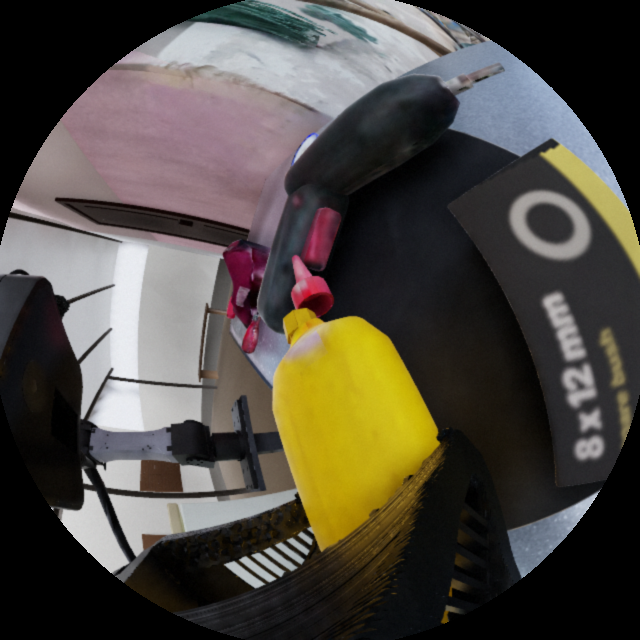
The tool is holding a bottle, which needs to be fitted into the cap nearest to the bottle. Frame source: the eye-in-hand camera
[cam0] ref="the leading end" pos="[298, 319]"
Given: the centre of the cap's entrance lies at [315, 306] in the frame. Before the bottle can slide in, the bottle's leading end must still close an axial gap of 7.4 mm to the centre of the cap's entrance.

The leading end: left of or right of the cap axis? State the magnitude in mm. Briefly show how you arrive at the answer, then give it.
Leading end at [298, 319], cap at [315, 306]
Gap along the axis ≈ 7.4 mm
Pushed straight in, it lands at [294, 307]
Its miss has a component of 20.1 px left
Scale that way ≈ 2.13 px/mm
Offset = 20.1 / 2.13 = 9.4 mm
Answer: left, 9.4 mm
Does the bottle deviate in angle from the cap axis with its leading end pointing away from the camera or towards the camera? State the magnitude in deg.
away, 5 degrees
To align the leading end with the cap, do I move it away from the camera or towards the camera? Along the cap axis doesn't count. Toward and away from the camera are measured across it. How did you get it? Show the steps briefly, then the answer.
Leading end at [298, 319], cap at [315, 306]
Gap along the axis ≈ 7.4 mm
Pushed straight in, it lands at [294, 307]
Its miss has a component of 7.0 px towards the camera
Scale that way ≈ 1.23 px/mm
Offset = 7.0 / 1.23 = 5.7 mm
Answer: away
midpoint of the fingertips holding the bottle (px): [390, 475]
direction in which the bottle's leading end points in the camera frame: [-0.32, -0.75, 0.58]
